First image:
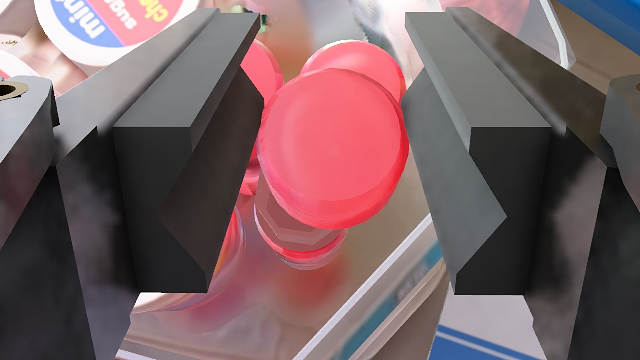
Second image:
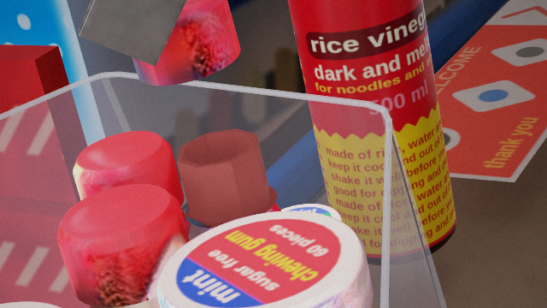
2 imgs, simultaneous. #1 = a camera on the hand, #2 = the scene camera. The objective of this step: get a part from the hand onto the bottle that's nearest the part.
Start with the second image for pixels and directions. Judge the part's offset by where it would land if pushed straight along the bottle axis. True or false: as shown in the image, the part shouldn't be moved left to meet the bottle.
True
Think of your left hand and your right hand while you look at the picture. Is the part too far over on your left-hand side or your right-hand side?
It's too far over on the left-hand side.
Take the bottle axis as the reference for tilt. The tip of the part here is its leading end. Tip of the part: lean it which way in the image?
Left
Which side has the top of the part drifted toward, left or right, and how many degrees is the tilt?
Left, 2.5°
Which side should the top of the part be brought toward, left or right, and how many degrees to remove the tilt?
Right, 2.5°
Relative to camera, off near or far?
Far
